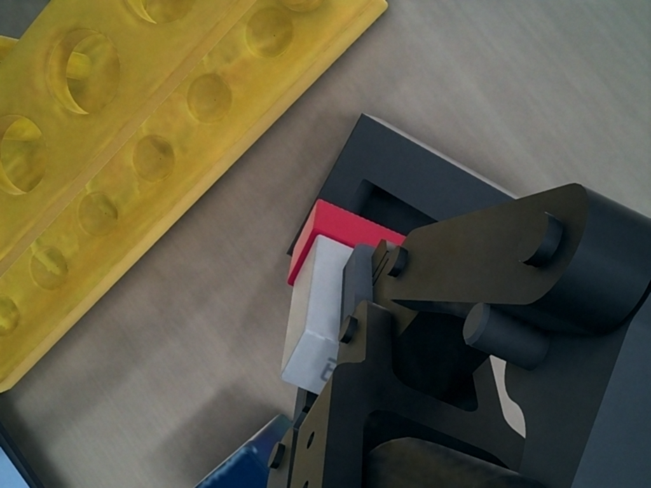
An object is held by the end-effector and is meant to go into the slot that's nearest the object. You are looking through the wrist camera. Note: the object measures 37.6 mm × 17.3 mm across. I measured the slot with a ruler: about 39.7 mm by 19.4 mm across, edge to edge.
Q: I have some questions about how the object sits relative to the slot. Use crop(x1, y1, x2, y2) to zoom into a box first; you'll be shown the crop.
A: crop(240, 100, 520, 380)
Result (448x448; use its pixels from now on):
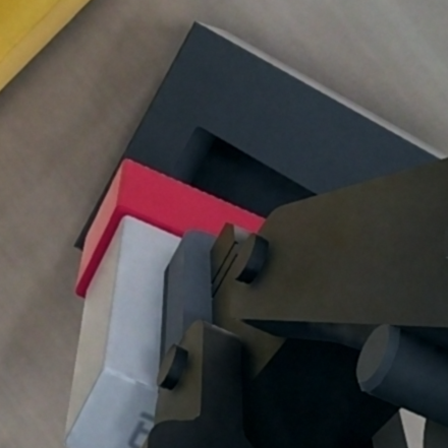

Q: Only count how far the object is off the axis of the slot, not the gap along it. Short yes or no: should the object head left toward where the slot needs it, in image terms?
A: No

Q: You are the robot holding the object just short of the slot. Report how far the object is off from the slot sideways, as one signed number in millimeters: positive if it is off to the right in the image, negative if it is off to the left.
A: -5.3 mm

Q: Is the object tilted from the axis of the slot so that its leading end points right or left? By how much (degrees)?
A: left, 13.2°

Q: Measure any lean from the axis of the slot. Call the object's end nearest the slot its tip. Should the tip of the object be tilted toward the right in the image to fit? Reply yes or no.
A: yes

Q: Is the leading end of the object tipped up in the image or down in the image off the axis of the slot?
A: up

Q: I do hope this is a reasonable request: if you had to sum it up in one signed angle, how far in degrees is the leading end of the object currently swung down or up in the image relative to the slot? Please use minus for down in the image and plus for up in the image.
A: +18.3°

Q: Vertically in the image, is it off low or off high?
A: Low

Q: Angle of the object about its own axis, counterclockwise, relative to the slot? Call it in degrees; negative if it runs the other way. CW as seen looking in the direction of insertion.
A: 1.9

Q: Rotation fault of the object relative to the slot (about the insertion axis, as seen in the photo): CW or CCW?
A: CCW

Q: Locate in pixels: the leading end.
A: x=202, y=240

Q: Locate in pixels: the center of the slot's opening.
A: x=259, y=217

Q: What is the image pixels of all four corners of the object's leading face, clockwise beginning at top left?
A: x=124, y=156, x=321, y=242, x=275, y=320, x=84, y=239

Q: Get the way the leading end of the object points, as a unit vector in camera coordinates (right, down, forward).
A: [0.04, -0.41, 0.91]

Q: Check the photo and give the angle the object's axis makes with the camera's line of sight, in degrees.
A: 24.9°

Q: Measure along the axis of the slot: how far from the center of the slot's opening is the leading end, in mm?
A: Hard to tell when looking along the axis: roughly 8 to 31 mm. A side view would help.

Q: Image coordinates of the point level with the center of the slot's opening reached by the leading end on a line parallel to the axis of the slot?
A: x=232, y=226
